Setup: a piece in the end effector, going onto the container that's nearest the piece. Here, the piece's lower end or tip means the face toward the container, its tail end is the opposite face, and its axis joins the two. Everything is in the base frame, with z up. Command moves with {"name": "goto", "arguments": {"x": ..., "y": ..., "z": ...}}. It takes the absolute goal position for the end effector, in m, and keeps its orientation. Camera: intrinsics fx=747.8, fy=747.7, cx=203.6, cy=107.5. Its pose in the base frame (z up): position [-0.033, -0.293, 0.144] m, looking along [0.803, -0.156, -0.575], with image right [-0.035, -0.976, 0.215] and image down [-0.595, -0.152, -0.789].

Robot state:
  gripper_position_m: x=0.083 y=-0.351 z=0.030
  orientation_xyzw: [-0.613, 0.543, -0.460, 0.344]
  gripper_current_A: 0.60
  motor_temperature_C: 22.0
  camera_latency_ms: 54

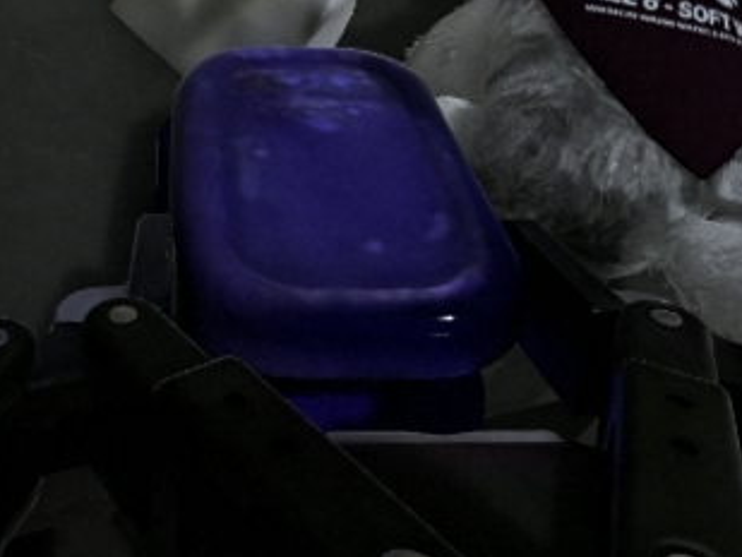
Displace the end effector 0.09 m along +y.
{"name": "goto", "arguments": {"x": 0.083, "y": -0.261, "z": 0.030}}

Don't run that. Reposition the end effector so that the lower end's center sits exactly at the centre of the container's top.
{"name": "goto", "arguments": {"x": 0.078, "y": -0.350, "z": 0.015}}

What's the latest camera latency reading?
54 ms
